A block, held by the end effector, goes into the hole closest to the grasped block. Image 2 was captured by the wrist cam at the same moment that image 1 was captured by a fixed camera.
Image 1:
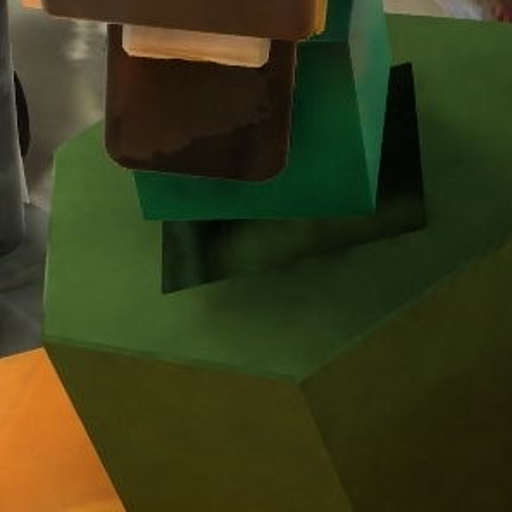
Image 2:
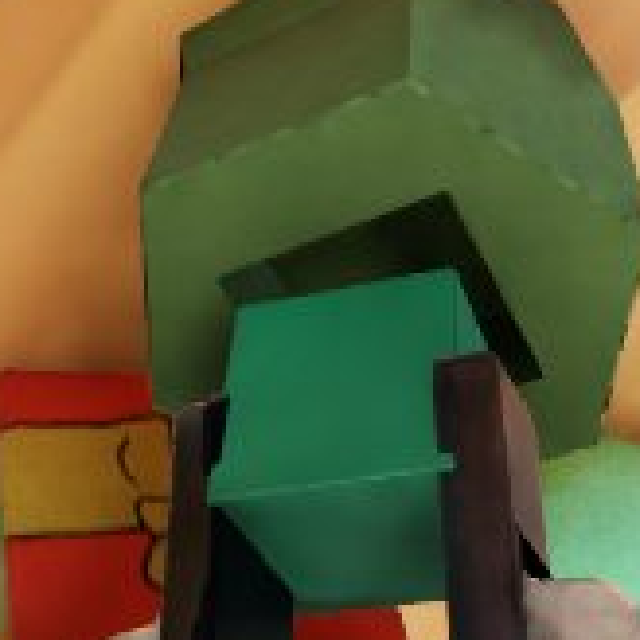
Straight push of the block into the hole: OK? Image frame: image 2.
Not yet. Swing the block's back end 11° to the near side, pivoting on its leading end. Twist it 8° counterclockwise, as seen from its back end. Then slide it straight in.
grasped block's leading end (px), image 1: [269, 139]
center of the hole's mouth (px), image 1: [289, 175]
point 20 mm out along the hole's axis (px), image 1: [241, 56]
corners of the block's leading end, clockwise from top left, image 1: [172, 66], [391, 59], [374, 218], [142, 223]
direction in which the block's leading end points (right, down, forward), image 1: [0.14, 0.71, 0.69]
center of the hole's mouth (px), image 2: [383, 328]
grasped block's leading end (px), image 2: [378, 355]
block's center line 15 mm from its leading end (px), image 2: [373, 449]
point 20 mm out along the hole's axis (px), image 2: [377, 429]
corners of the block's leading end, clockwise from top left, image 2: [237, 305], [454, 264], [510, 401], [315, 430]
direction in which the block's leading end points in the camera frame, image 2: [0.07, -0.73, 0.68]
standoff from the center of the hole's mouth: 6.4 mm
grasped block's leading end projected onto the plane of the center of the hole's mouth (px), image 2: [380, 325]
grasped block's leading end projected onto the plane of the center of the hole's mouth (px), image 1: [284, 176]
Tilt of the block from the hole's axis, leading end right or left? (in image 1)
left
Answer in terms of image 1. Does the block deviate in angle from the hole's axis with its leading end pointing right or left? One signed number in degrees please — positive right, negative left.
-9
